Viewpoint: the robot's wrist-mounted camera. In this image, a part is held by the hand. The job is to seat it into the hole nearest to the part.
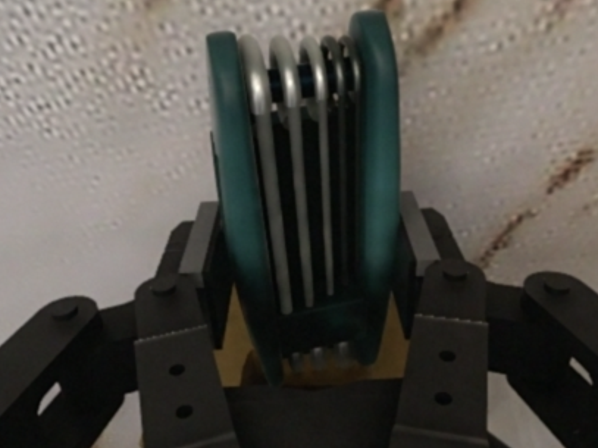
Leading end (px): x=317, y=361
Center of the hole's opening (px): x=306, y=383
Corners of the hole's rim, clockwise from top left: x=245, y=348, x=371, y=347, x=375, y=422, x=234, y=422
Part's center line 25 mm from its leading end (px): x=314, y=313
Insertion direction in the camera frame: [0.05, 0.69, 0.72]
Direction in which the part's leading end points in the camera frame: [0.04, 0.69, 0.73]
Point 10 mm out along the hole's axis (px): x=304, y=366
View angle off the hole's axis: 33°
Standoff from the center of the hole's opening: 12 mm
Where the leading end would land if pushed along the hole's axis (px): x=318, y=381
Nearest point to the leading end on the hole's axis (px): x=304, y=363

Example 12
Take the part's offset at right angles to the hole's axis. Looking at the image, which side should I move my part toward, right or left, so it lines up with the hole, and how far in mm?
Left, 4 mm

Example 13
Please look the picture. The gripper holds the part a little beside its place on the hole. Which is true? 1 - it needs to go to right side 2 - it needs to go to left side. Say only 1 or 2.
2

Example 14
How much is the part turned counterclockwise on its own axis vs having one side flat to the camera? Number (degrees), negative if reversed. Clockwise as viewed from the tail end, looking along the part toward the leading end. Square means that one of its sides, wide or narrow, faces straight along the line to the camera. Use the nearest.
11

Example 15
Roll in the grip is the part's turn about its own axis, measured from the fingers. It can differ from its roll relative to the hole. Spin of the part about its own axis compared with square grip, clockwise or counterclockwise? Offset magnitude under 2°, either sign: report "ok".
Counterclockwise

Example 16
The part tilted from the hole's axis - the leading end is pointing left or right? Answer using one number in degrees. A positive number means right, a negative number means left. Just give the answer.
-1

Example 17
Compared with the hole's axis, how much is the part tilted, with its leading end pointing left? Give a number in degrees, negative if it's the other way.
1

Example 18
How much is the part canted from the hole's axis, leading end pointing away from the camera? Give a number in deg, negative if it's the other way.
1

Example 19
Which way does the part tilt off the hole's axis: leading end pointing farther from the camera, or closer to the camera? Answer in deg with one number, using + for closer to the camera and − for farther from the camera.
-1

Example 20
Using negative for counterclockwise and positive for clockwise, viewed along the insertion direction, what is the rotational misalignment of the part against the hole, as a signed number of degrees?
-16°

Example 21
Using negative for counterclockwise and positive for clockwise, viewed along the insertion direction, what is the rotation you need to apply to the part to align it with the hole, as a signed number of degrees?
+16°
